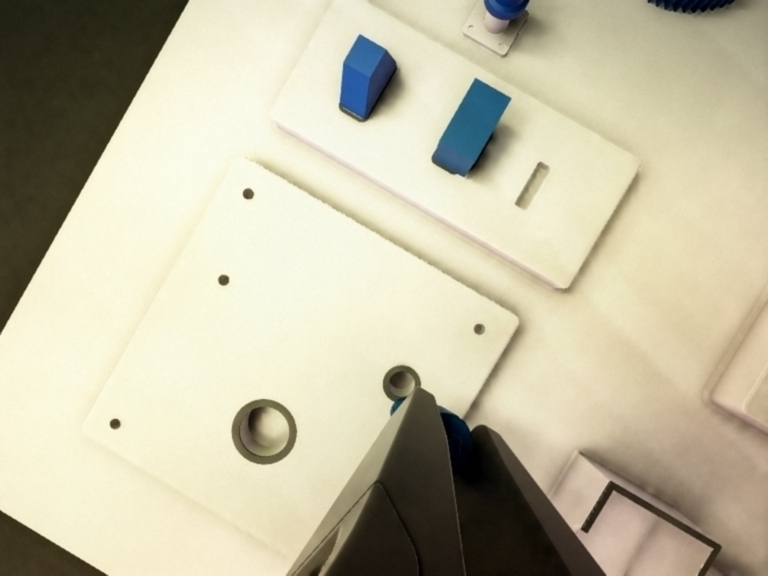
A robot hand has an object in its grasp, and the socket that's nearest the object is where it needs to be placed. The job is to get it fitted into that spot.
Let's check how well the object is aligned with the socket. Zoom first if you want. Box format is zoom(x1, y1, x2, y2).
zoom(350, 340, 450, 440)
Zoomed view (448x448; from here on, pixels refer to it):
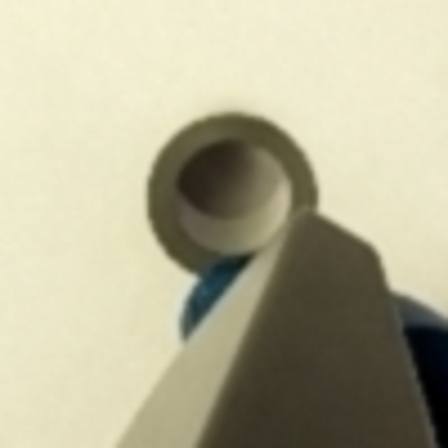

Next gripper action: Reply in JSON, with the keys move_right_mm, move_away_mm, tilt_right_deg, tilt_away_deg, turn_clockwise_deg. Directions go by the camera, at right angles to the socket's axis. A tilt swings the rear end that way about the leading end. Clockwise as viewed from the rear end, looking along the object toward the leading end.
{"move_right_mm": 0.1, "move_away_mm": -0.3, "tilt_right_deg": -13, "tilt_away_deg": 5, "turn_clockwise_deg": 0}
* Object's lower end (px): x=243, y=323
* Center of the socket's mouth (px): x=231, y=198
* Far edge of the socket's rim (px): x=238, y=257
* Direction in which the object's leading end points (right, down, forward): [-0.20, 0.10, 0.97]
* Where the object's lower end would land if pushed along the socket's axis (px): x=231, y=202
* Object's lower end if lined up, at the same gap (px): x=244, y=318
